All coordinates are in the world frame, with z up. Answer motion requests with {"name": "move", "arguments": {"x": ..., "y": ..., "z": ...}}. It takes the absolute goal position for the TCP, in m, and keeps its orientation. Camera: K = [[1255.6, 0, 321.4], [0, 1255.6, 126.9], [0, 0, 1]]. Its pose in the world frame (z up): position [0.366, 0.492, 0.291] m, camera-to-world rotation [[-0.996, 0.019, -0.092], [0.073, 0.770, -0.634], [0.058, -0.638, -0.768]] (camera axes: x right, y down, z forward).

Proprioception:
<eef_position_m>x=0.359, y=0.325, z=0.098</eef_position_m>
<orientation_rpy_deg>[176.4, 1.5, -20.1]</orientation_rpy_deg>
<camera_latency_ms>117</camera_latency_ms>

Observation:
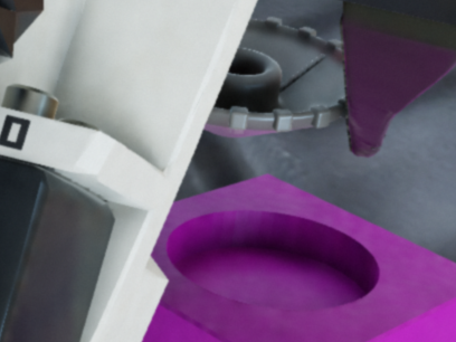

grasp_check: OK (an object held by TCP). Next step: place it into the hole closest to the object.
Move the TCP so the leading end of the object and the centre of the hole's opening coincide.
{"name": "move", "arguments": {"x": 0.350, "y": 0.344, "z": 0.079}}

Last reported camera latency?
117 ms
